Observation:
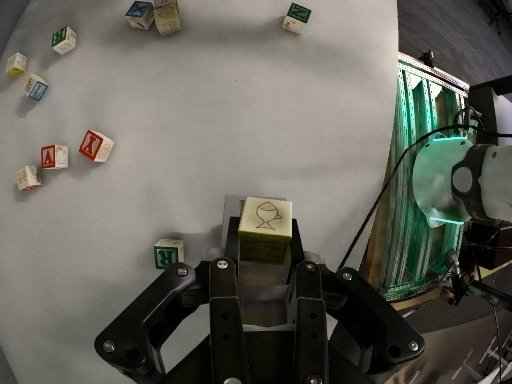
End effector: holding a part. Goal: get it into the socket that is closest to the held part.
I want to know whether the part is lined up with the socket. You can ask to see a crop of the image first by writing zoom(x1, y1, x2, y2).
zoom(180, 160, 330, 310)
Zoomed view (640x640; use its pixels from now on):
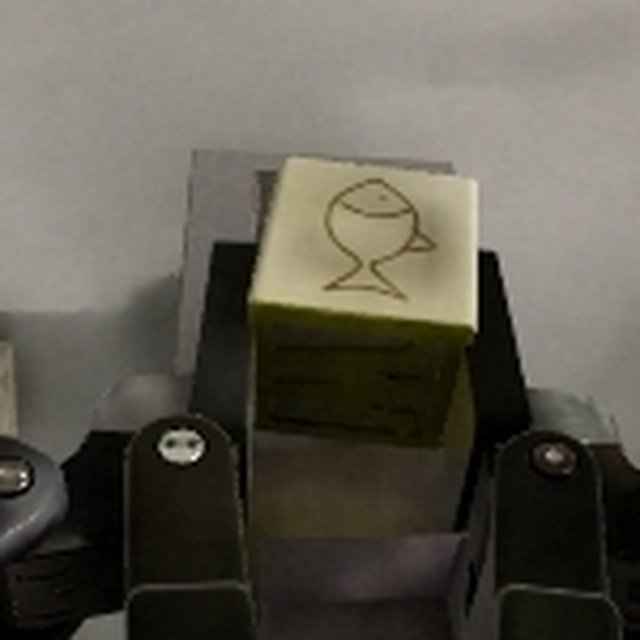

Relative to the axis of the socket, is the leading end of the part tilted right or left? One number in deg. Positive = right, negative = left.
0

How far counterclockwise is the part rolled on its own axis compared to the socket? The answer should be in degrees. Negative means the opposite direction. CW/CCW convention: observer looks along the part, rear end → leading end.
-9

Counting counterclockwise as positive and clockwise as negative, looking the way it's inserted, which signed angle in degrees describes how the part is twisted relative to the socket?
-9°

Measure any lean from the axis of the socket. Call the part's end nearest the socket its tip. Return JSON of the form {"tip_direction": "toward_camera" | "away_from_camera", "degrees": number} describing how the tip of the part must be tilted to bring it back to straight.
{"tip_direction": "toward_camera", "degrees": 8}

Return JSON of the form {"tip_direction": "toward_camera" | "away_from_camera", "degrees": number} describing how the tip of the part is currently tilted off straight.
{"tip_direction": "away_from_camera", "degrees": 8}

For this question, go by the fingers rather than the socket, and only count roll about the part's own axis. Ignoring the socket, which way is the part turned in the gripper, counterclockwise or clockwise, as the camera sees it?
It's turned clockwise in the gripper.

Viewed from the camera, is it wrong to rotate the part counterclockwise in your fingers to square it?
No

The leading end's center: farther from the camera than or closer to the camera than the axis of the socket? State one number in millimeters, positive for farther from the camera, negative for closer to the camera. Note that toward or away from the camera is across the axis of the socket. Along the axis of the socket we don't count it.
-8.8
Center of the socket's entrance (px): (347, 380)
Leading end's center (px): (353, 366)
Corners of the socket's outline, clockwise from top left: (255, 315), (424, 320), (451, 450), (256, 448)
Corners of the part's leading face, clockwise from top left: (275, 284), (448, 307), (442, 457), (244, 431)
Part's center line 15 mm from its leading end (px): (363, 304)
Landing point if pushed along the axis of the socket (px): (345, 416)
